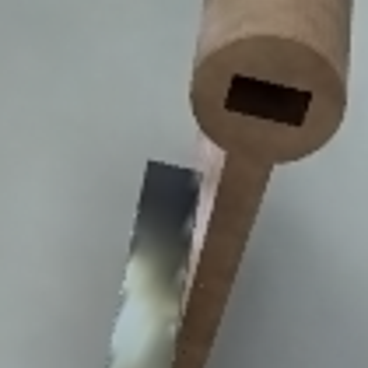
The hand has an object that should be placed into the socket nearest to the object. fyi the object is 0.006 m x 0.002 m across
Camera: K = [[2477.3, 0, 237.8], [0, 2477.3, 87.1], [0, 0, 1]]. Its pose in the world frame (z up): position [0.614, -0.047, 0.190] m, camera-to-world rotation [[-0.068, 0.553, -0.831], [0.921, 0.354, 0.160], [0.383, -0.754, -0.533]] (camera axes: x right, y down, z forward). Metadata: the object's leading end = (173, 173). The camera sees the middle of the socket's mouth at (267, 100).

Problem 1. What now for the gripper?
Tilt the object's back end 2° away from the camera, pivoting on its leading end. Shift the object 8.9 mm right and 4.5 mm toward the camera. Then guide it straight in.
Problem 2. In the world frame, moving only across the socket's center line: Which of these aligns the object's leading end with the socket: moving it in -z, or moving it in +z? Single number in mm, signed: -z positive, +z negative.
-6.8
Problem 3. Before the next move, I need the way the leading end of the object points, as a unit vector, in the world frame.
[-1.00, 0.02, -0.03]
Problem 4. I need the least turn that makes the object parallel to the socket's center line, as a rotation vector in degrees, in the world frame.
[0, 2, 1]
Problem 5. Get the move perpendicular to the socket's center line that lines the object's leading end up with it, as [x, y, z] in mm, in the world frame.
[0.0, 7.3, 6.8]
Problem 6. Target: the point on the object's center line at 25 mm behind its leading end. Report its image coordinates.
(148, 316)
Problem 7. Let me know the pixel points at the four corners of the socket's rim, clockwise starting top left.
(233, 73), (313, 92), (302, 128), (223, 109)
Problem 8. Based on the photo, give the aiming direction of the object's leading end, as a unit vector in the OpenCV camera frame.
[0.08, -0.52, 0.85]
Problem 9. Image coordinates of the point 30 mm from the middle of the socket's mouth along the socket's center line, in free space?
(249, 274)
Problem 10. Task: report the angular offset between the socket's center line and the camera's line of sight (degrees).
34°
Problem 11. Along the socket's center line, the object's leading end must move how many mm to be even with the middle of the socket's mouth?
8.9 mm
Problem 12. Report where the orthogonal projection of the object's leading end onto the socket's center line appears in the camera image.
(262, 149)
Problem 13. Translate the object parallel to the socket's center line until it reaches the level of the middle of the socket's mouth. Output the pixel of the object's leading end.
(181, 124)
